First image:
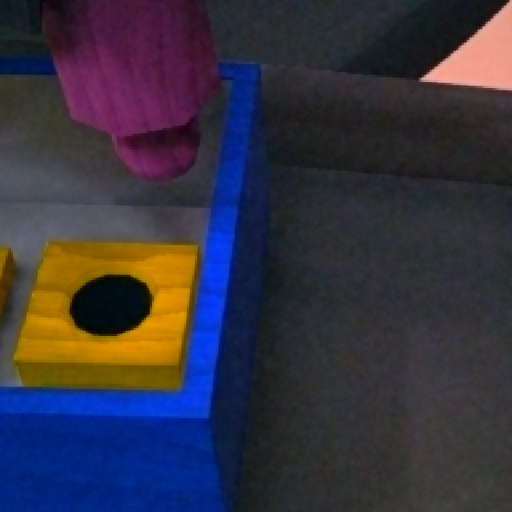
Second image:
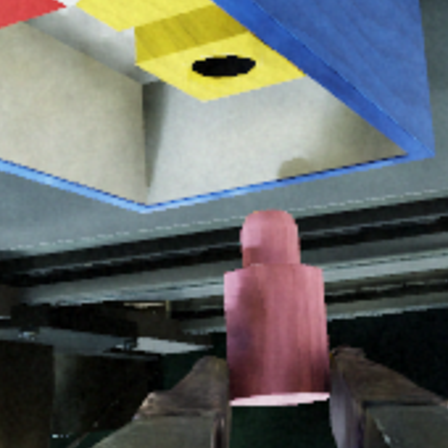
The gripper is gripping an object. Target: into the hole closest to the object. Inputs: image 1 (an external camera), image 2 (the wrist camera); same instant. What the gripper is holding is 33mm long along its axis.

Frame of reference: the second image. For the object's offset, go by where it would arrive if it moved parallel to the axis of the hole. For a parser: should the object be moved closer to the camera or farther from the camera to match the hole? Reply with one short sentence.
It should be moved closer to the camera.
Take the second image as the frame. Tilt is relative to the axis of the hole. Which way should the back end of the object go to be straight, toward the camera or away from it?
Away from the camera, by 4°.
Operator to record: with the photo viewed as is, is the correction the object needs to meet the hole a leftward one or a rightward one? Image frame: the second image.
Leftward
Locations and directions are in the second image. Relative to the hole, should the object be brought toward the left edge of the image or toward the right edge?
It should be brought toward the left edge.
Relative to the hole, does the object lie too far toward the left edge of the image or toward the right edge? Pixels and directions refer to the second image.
It lies too far toward the right edge.
